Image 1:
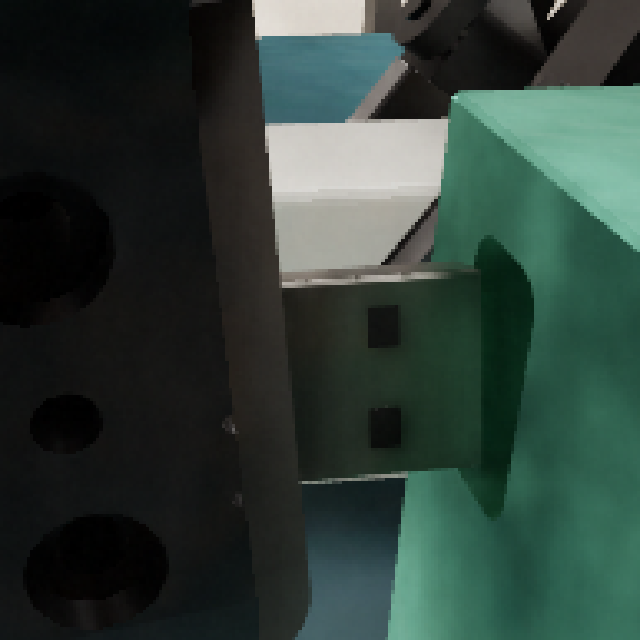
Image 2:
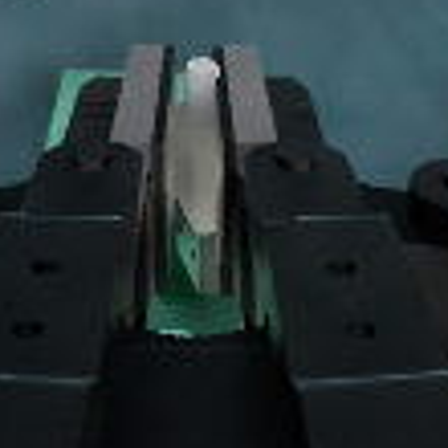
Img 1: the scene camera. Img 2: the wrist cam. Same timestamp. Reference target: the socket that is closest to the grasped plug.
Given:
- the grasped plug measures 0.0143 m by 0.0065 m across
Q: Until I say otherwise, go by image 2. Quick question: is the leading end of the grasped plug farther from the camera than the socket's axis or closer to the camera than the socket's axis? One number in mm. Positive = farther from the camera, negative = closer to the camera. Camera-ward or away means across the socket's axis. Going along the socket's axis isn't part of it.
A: 0.4
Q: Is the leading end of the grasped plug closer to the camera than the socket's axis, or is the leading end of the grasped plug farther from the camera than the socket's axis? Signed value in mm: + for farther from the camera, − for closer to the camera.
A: 0.4
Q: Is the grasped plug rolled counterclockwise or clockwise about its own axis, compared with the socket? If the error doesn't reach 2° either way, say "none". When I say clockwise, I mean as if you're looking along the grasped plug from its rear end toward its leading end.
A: counterclockwise
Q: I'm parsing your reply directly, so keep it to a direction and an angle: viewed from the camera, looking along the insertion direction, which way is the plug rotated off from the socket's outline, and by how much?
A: counterclockwise 17°
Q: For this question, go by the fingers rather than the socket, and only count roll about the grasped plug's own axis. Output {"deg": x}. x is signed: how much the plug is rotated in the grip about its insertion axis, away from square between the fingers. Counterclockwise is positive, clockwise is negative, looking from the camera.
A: {"deg": 17}
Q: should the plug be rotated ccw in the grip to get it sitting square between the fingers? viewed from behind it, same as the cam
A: no
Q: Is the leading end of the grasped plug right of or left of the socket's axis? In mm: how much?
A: 2.8 mm right
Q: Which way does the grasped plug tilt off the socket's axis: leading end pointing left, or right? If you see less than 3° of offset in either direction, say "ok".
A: ok
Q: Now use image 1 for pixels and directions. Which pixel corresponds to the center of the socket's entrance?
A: (489, 379)
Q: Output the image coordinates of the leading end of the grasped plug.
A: (466, 361)
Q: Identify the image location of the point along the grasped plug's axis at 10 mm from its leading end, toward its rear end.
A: (306, 374)
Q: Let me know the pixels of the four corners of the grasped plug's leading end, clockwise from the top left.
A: (451, 259), (481, 268), (481, 467), (452, 447)
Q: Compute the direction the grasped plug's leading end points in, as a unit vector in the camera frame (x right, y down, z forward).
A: [0.99, -0.07, 0.14]
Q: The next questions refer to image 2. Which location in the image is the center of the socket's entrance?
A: (183, 270)
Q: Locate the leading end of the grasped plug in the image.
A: (201, 268)
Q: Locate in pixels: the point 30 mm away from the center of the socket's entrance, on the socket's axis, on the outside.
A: (186, 110)
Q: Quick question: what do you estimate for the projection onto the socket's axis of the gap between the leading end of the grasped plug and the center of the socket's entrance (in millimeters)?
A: 0.3
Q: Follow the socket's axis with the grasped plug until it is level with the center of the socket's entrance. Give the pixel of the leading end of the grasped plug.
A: (201, 269)
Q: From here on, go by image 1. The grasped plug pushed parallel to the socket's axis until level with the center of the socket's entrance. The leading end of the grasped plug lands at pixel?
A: (471, 361)
